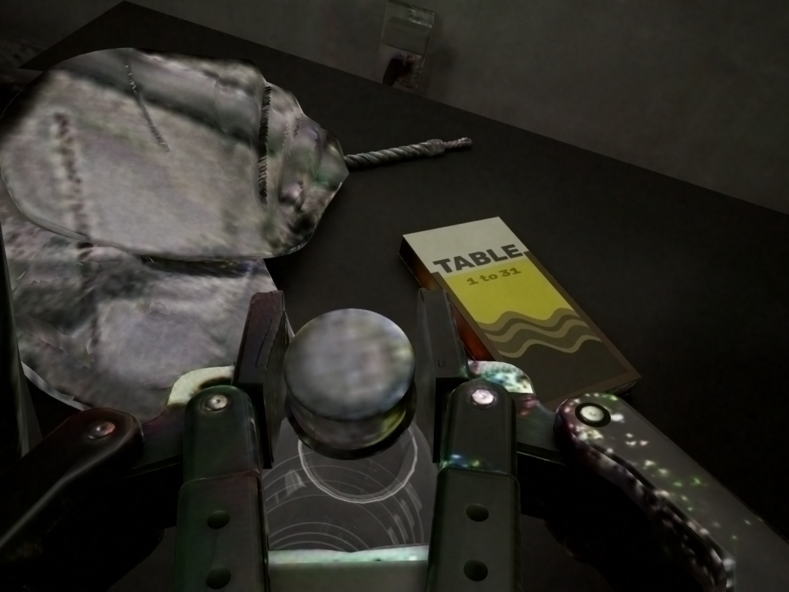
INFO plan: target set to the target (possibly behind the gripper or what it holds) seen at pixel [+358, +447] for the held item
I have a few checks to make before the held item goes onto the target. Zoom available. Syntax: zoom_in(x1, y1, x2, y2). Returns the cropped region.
zoom_in(200, 210, 540, 550)
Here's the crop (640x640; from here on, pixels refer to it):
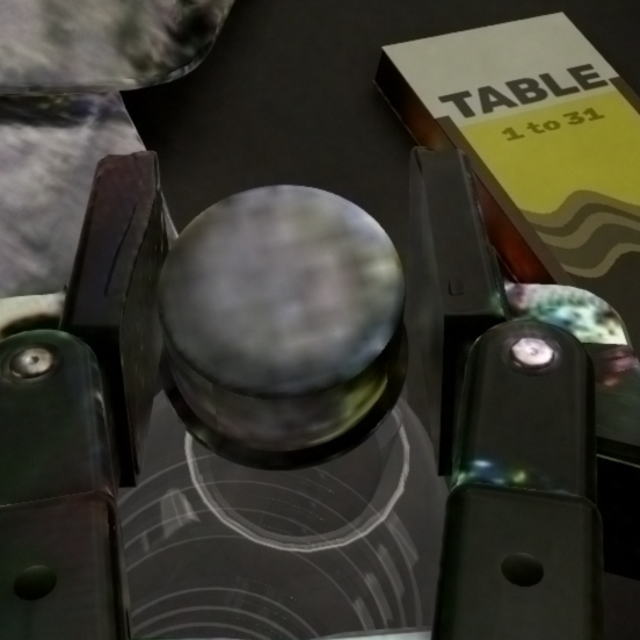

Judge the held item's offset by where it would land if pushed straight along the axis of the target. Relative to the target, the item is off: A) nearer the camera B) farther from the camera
A

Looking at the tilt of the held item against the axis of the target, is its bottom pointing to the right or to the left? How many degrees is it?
Right, 8°

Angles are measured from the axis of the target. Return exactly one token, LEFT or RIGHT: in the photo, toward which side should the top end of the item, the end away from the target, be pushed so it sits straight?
RIGHT

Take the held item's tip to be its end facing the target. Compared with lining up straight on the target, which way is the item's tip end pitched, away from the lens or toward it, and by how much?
Away from the lens, 11°

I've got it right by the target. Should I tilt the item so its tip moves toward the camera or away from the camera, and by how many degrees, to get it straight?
Tip toward the camera, 11°

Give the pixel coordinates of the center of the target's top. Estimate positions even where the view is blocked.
[299, 446]

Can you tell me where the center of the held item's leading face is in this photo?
[284, 354]

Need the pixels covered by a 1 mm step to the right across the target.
6.9

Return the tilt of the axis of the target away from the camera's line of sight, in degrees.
33°

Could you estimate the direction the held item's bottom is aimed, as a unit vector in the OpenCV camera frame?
[-0.02, 0.59, 0.80]

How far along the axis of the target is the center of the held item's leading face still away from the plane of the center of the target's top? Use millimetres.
24 mm

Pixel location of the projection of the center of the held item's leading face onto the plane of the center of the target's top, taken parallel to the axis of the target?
[259, 456]
